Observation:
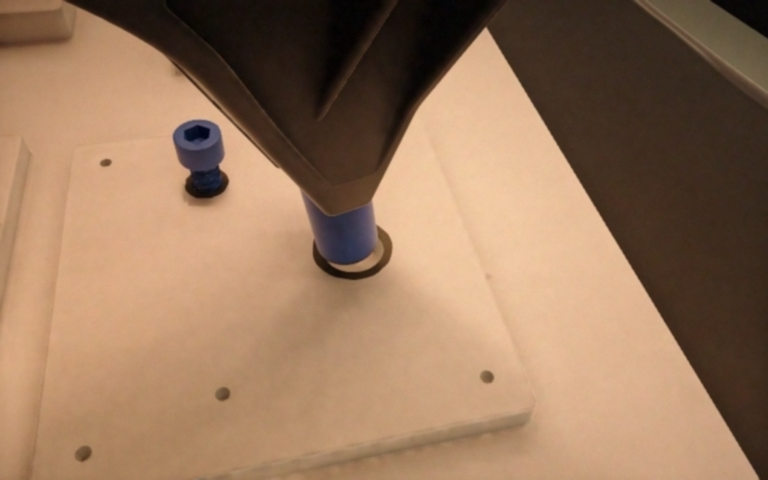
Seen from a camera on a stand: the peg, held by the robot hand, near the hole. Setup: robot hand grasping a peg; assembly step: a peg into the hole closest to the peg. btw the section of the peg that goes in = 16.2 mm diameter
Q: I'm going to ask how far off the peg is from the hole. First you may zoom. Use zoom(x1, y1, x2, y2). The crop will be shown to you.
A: zoom(280, 210, 420, 350)
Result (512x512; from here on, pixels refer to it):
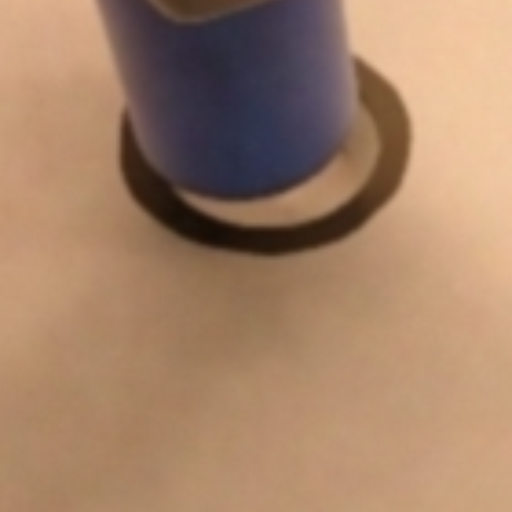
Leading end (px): [246, 109]
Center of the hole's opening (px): [265, 136]
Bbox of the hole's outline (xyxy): [151, 51, 379, 226]
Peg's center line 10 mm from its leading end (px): [227, 27]
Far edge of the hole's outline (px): [267, 50]
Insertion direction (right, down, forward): [-0.06, 0.64, 0.76]
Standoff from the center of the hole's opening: 6.9 mm
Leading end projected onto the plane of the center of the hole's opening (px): [245, 169]
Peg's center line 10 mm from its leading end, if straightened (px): [247, 15]
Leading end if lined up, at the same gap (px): [267, 76]

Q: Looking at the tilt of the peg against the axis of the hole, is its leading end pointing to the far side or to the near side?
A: Far side

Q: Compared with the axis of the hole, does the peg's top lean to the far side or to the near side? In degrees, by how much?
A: 6 degrees to the near side

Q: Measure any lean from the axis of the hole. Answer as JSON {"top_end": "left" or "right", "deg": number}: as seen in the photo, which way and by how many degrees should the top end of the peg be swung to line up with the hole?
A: {"top_end": "right", "deg": 8}

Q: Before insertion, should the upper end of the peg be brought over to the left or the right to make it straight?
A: right

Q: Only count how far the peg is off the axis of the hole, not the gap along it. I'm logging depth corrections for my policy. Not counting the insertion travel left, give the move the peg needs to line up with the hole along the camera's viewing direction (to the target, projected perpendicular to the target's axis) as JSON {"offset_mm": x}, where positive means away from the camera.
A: {"offset_mm": 3.2}

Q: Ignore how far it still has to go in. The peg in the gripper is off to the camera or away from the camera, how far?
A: To the camera, 3.2 mm.
